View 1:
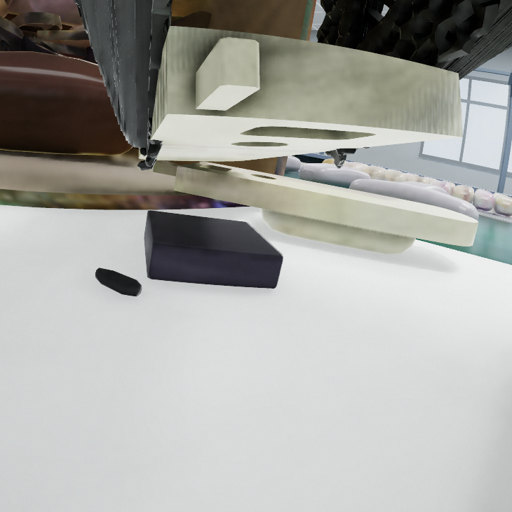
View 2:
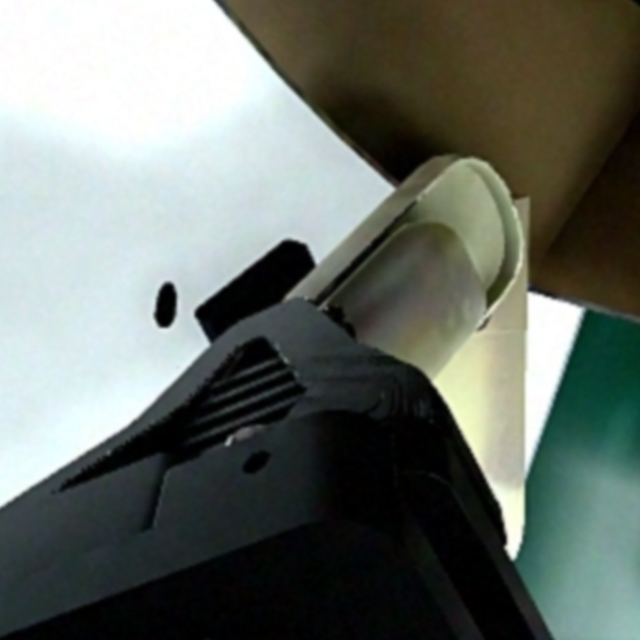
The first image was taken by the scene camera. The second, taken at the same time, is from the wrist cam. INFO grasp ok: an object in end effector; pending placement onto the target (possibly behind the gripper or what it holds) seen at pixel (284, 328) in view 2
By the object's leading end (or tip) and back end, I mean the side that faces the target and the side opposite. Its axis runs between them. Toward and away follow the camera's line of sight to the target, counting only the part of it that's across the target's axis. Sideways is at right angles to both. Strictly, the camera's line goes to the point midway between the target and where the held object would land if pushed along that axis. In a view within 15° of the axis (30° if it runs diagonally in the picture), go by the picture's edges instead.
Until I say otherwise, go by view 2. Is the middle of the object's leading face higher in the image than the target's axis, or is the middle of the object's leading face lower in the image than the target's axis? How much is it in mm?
lower, 0.5 mm
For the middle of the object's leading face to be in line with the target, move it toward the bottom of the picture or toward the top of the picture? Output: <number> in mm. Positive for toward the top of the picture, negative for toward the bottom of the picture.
0.5
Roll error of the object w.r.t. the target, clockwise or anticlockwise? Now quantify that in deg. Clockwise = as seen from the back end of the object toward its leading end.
anticlockwise, 1 deg
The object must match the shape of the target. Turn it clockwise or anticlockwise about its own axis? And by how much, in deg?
clockwise, 1 deg
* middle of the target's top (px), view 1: [208, 230]
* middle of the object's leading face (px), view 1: [225, 152]
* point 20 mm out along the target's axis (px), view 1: [224, 136]
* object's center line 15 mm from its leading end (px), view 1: [225, 80]
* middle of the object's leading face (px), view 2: [333, 355]
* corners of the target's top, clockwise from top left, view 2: [207, 321], [308, 241], [352, 334], [259, 415]
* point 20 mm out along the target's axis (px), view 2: [343, 356]
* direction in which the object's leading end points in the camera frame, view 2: [-0.66, -0.01, 0.75]
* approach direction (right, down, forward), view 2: [-0.62, -0.19, 0.76]
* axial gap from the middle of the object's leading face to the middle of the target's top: 16.9 mm
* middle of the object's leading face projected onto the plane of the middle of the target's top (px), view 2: [284, 331]
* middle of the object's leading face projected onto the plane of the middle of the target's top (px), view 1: [211, 231]
